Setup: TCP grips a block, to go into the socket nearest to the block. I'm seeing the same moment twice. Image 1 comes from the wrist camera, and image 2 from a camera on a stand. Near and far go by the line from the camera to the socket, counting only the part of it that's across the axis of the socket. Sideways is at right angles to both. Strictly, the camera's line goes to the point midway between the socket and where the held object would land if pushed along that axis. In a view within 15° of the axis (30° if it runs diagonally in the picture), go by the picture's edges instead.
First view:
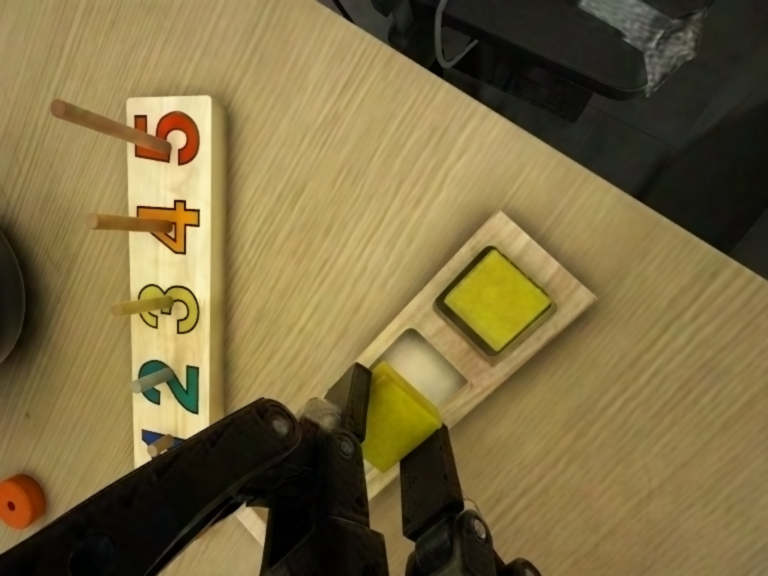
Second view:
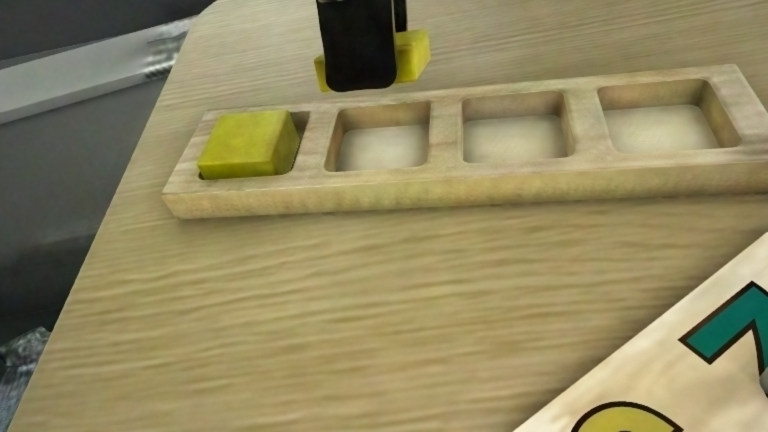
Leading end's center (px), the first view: [382, 409]
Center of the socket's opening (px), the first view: [413, 382]
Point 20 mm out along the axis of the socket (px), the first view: [405, 400]
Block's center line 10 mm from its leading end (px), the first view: [383, 426]
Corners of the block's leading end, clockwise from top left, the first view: [326, 410], [383, 358], [438, 408], [382, 454]
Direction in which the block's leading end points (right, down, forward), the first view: [-0.04, -0.31, 0.95]
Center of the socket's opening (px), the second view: [379, 134]
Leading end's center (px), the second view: [378, 75]
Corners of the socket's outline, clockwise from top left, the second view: [338, 107], [431, 100], [426, 166], [321, 172]
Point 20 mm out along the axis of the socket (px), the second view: [369, 90]
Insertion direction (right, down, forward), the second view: [0.17, 0.67, 0.72]
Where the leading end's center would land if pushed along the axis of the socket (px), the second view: [391, 141]
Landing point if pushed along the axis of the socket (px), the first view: [397, 382]
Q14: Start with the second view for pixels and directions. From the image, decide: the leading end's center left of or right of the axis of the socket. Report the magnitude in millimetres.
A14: Right, 4.1 mm
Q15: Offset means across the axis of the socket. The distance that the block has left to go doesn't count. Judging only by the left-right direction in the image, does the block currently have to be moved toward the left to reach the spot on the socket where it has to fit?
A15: Yes
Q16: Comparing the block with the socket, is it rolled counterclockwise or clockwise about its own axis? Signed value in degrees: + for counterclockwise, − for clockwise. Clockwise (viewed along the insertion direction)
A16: -4
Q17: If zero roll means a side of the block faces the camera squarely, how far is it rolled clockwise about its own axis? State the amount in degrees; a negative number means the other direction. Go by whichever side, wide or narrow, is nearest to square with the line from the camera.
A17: 16
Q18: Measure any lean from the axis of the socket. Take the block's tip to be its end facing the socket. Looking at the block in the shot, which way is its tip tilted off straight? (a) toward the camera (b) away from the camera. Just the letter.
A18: a
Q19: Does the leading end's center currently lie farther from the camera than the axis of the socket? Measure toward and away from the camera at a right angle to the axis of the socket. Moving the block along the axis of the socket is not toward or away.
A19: No
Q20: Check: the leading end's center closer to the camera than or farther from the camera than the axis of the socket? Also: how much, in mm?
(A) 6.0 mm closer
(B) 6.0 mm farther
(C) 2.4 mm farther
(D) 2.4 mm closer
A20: A
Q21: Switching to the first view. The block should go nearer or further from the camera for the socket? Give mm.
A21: Nearer, 3.7 mm.
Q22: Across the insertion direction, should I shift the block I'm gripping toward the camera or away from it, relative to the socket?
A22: I should shift it toward the camera.
